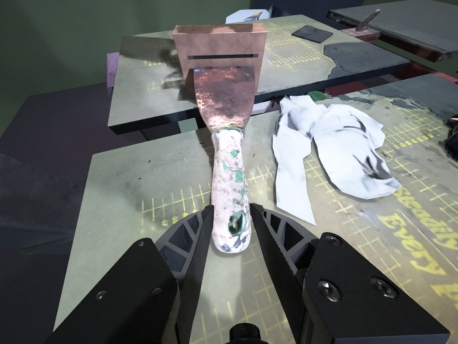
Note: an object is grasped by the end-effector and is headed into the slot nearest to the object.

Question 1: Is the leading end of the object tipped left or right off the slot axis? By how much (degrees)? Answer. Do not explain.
1.5° right

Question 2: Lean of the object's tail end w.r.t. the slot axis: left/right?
left

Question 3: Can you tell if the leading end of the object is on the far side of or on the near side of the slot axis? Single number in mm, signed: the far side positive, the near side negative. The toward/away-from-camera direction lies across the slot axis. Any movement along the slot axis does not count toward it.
3.3

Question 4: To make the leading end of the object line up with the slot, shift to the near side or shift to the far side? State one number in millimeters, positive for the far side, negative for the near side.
-3.3

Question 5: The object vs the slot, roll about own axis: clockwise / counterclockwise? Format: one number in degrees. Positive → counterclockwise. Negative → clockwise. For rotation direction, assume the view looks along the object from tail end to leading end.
-0.2

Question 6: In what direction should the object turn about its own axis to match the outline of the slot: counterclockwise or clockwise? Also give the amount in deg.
0.2° counterclockwise

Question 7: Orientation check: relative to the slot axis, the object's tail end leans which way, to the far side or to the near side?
far side

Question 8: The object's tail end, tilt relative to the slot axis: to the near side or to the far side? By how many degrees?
10.7° to the far side
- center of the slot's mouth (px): (223, 56)
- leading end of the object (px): (224, 66)
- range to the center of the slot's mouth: 24.4 cm
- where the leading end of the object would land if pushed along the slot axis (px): (223, 59)
